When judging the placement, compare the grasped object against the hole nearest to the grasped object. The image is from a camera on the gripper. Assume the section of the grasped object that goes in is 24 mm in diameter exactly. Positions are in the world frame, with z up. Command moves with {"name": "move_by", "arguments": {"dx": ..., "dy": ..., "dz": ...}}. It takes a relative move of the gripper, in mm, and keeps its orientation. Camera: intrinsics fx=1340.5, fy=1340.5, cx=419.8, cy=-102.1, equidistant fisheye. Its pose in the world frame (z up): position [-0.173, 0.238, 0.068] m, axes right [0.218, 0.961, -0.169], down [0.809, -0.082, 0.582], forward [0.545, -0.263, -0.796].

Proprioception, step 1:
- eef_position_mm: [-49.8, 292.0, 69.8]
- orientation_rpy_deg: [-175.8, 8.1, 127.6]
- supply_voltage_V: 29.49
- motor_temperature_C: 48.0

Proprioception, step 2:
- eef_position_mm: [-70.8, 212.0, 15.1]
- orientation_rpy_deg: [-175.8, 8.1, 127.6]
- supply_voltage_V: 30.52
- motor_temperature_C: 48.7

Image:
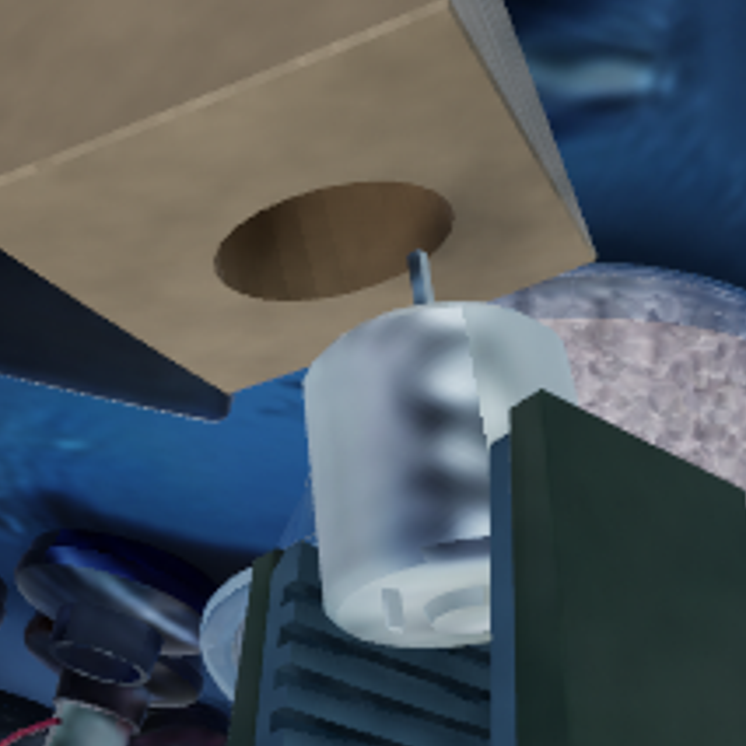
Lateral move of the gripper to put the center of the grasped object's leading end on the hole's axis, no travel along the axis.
{"name": "move_by", "arguments": {"dx": 6.1, "dy": -8.2, "dz": 1.2}}
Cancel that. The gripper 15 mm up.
{"name": "move_by", "arguments": {"dx": 0.0, "dy": 0.0, "dz": 15.0}}
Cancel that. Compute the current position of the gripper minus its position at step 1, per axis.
[-21.0, -80.0, -54.7]
